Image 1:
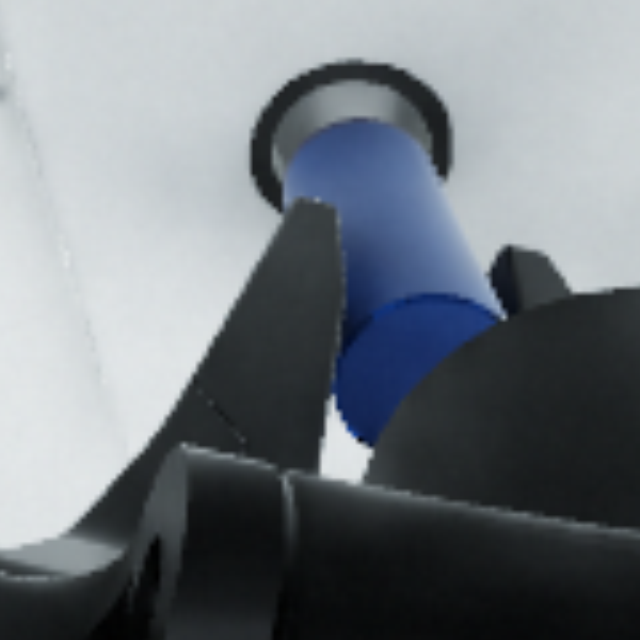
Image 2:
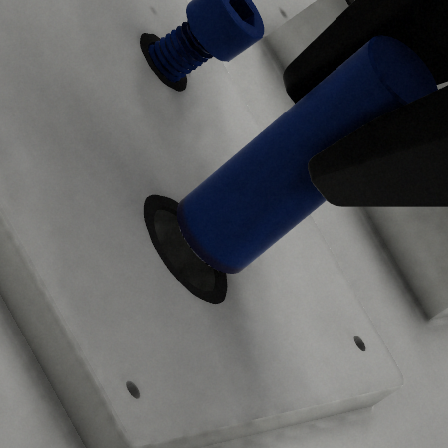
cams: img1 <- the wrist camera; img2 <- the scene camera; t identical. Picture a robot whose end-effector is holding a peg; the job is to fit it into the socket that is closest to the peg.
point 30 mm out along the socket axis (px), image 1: (378, 292)

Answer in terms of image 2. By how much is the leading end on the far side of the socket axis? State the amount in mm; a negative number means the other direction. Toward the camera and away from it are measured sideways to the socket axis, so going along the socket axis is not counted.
2.2

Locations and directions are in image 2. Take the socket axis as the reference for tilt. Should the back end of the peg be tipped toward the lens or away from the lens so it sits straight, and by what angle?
Away from the lens, 7.1°
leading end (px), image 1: (358, 187)
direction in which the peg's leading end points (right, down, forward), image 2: [-0.63, 0.56, 0.53]
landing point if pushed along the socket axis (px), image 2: (192, 248)

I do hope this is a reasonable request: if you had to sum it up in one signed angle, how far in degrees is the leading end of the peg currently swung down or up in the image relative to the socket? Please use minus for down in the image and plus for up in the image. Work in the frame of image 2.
-5.0°

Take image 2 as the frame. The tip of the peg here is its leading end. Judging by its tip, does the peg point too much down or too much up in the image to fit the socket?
down
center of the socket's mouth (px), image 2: (186, 249)
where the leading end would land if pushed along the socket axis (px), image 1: (355, 170)
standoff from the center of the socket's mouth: 4.0 mm
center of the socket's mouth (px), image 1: (351, 152)
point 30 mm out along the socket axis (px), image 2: (318, 158)
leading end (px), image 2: (210, 236)
